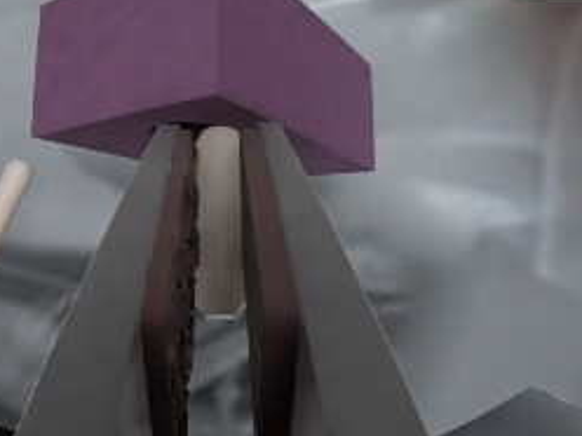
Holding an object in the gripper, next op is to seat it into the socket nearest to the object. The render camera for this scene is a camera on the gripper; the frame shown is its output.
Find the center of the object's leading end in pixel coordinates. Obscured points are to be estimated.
[220, 132]
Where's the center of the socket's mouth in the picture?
[186, 131]
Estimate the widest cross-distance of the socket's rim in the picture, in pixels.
77 px
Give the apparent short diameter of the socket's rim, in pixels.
19 px
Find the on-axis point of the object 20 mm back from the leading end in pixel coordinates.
[220, 240]
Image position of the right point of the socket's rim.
[225, 132]
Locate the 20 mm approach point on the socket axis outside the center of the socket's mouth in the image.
[185, 234]
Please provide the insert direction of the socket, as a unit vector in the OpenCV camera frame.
[0.01, -1.00, -0.05]
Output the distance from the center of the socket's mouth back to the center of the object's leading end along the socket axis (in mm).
2.5 mm
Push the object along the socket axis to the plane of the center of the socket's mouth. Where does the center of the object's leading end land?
[220, 118]
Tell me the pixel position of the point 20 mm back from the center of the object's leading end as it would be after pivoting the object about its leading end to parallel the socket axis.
[219, 244]
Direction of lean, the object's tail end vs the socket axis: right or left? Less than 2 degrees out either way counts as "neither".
neither
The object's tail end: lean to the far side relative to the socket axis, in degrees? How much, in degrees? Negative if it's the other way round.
-11.6
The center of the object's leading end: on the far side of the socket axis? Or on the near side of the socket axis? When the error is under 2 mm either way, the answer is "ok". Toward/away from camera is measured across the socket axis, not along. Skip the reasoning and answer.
Near side
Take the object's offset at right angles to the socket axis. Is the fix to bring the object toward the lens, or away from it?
Away from the lens, 9.8 mm.
